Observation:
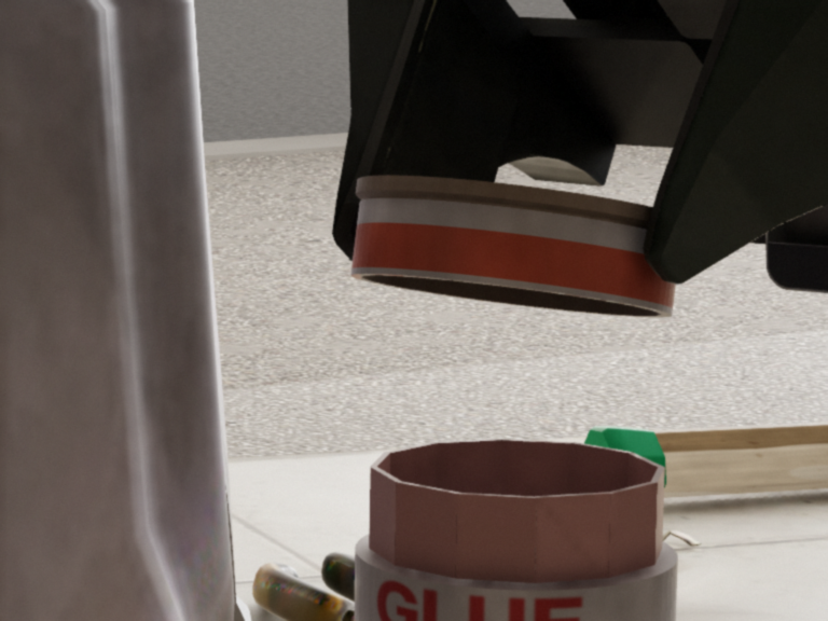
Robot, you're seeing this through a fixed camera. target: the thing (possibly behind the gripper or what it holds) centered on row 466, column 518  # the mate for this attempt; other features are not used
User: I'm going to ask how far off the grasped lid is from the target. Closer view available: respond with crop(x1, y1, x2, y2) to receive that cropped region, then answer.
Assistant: crop(210, 131, 700, 621)
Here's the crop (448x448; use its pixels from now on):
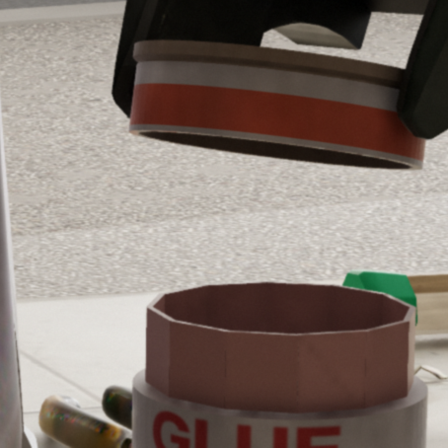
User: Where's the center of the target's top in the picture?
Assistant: [281, 306]
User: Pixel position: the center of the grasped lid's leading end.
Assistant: [275, 150]
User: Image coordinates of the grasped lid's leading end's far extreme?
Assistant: [272, 158]
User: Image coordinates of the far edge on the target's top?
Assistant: [282, 281]
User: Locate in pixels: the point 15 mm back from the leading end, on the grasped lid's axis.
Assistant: [283, 85]
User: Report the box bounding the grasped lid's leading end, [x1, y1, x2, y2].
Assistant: [129, 130, 422, 170]
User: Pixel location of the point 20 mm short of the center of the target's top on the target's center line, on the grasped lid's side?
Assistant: [283, 219]
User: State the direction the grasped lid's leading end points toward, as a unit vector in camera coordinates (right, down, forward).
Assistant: [-0.13, 0.99, -0.05]
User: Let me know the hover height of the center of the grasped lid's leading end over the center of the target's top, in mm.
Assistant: 34.8
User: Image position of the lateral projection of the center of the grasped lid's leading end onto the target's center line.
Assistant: [285, 155]
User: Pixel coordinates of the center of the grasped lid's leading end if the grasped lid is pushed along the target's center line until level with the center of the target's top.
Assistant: [271, 300]
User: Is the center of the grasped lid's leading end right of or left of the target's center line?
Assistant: Left
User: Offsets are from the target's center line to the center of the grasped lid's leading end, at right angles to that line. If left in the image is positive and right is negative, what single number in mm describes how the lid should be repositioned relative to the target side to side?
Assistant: -2.4 mm
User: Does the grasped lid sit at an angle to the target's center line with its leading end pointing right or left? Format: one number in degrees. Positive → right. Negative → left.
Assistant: -5.8
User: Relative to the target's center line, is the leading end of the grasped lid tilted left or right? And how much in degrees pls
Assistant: 5.8° left
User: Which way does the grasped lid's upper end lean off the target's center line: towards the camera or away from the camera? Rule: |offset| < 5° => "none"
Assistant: Away
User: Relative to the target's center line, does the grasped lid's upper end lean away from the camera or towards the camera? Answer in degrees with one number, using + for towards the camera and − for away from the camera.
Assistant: -11.4
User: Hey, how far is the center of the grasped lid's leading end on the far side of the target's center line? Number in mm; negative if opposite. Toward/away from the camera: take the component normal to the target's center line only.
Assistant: 6.6
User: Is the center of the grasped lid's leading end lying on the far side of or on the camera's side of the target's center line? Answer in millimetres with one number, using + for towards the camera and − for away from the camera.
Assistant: -6.6
